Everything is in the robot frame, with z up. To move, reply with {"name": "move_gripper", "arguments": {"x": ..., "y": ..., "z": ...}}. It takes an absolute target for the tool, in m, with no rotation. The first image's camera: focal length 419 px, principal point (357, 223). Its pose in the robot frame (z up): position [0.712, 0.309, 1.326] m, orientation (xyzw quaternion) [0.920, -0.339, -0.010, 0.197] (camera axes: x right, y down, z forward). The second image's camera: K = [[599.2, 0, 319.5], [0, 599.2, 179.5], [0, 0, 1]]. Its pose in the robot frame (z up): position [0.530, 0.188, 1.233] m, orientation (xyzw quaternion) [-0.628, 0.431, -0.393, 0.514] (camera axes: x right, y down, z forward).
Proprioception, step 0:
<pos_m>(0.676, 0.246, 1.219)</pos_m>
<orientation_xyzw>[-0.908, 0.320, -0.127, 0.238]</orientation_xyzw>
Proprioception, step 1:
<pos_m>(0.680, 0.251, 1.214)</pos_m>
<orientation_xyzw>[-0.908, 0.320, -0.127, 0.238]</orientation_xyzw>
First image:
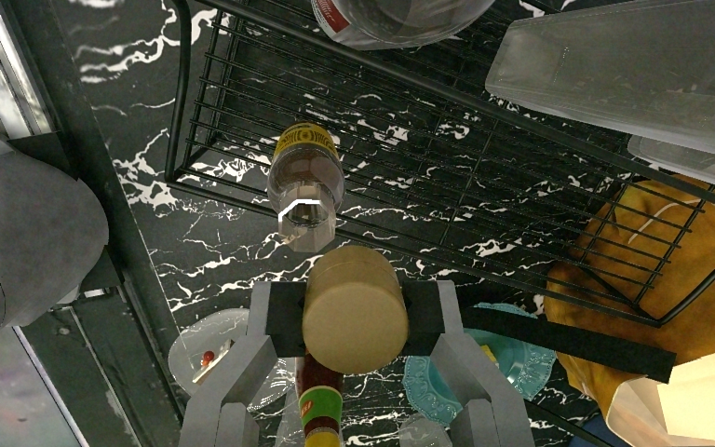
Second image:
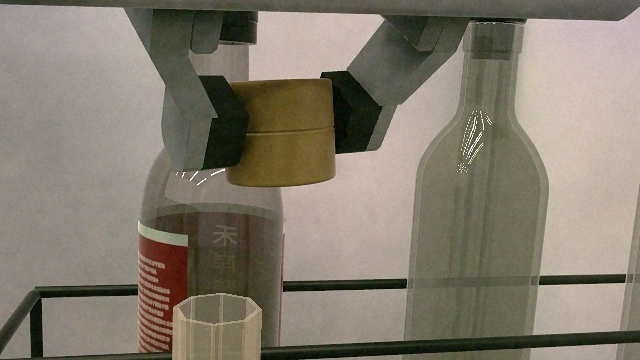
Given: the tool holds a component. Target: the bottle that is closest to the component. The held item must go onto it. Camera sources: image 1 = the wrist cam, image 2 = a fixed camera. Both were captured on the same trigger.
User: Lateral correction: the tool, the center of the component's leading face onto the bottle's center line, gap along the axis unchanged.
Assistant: {"name": "move_gripper", "arguments": {"x": 0.673, "y": 0.265, "z": 1.214}}

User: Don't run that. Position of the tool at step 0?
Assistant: (0.676, 0.246, 1.219)

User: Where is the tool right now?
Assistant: (0.680, 0.251, 1.214)
